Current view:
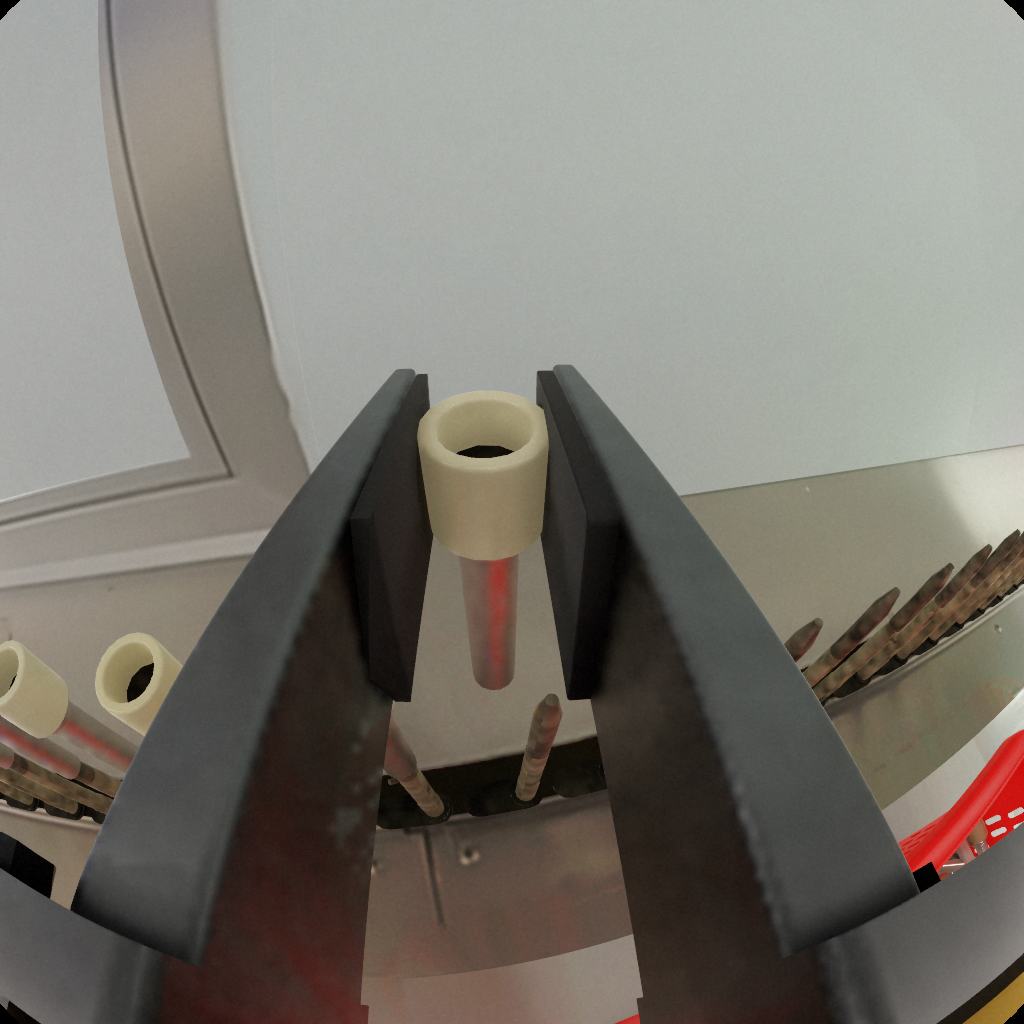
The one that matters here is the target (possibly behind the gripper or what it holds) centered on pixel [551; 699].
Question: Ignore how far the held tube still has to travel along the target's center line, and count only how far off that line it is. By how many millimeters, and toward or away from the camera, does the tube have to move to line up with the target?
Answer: 6.3 mm toward the camera.
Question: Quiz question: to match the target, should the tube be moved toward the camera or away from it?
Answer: Toward it
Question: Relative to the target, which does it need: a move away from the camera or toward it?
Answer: toward
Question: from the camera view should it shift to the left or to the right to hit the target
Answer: to the right
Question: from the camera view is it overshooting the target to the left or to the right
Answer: to the left
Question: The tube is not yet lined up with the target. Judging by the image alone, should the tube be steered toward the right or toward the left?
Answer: Toward the right
